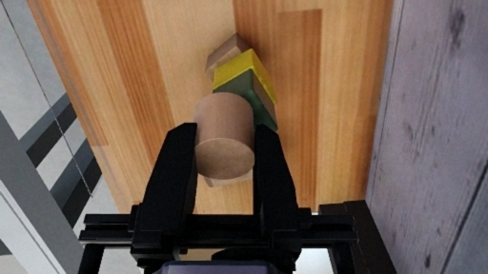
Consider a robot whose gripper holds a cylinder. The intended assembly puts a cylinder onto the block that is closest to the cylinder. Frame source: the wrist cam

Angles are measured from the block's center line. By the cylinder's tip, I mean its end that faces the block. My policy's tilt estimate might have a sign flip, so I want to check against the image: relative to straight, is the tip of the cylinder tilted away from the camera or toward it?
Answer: The tip is tilted toward the camera.
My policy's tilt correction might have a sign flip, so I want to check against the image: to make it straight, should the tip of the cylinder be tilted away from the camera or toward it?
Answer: The tip should be tilted away from the camera.
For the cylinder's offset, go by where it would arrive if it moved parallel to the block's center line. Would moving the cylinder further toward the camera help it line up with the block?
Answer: No
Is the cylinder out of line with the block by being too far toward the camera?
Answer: Yes
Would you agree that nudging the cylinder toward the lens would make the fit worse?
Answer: Yes
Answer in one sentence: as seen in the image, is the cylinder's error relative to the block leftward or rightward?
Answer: Its error is leftward.
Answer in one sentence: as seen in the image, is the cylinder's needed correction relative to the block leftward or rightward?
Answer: Its needed correction is rightward.
